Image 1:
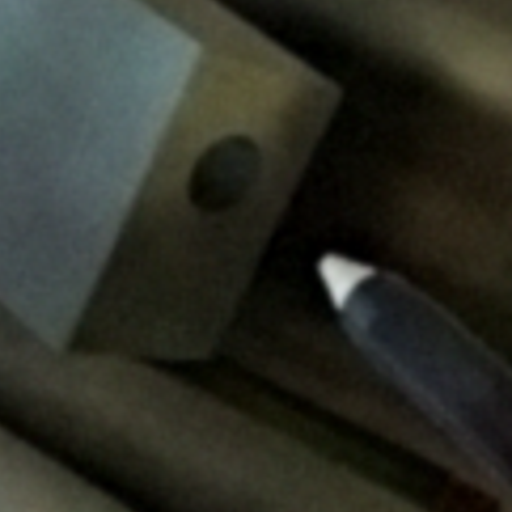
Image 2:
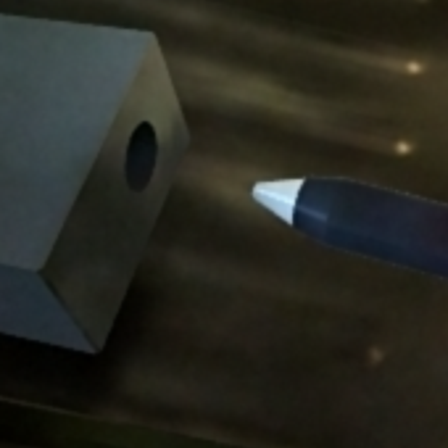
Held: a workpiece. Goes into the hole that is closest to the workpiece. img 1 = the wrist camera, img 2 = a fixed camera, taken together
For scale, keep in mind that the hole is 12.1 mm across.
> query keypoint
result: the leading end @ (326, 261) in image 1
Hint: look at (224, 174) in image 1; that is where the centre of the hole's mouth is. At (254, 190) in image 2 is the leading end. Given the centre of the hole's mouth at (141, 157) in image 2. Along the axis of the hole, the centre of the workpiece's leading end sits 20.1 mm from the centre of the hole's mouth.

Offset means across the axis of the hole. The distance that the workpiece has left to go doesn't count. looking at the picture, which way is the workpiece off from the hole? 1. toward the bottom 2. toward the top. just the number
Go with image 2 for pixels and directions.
1

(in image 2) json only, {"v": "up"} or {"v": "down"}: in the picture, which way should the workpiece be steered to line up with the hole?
{"v": "up"}

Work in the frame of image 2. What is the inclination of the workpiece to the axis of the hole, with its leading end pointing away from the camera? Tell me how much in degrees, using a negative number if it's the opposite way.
1
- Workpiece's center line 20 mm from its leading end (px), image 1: (426, 353)
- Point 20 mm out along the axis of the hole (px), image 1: (321, 249)
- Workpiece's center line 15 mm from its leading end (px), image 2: (343, 214)
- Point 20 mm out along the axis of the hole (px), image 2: (255, 175)
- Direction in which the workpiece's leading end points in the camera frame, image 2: [-0.93, -0.26, 0.27]
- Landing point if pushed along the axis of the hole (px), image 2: (141, 171)
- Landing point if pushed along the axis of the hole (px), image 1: (229, 186)

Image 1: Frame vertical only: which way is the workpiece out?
Toward the bottom
